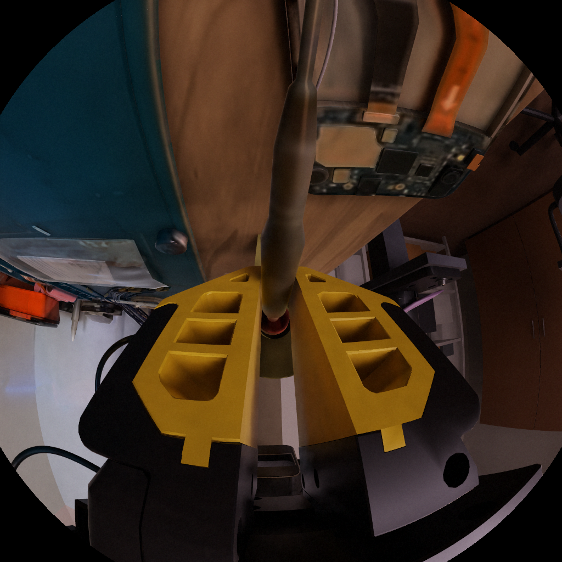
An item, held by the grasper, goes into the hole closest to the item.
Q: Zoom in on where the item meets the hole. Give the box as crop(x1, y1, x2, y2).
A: crop(230, 280, 330, 380)
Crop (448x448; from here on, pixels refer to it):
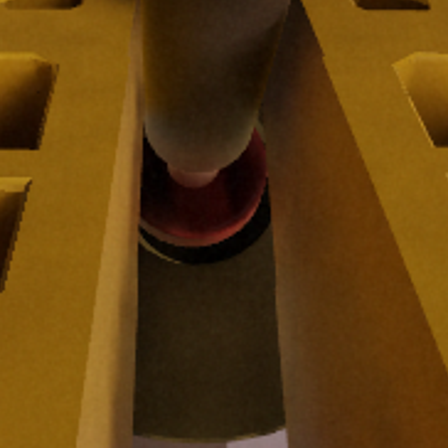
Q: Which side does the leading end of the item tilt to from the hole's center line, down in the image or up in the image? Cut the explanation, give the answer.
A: down
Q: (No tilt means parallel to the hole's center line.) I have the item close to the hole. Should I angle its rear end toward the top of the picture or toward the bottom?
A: Bottom
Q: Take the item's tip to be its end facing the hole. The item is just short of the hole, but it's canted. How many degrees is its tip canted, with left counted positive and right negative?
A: +5°
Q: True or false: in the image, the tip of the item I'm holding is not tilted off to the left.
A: False
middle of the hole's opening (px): (196, 179)
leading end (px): (191, 178)
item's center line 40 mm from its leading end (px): (208, 41)
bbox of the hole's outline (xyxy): [111, 96, 282, 265]
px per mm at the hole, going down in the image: 8.4
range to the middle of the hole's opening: 12.0 cm
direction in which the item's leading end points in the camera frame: [-0.07, 0.43, 0.90]
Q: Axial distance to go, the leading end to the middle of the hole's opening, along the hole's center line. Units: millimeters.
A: Hard to tell from nearly end-on: roughly 0 to 12 mm. A look from the side would help.
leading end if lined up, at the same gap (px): (194, 176)
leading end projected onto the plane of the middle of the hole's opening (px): (193, 182)
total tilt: 11 degrees
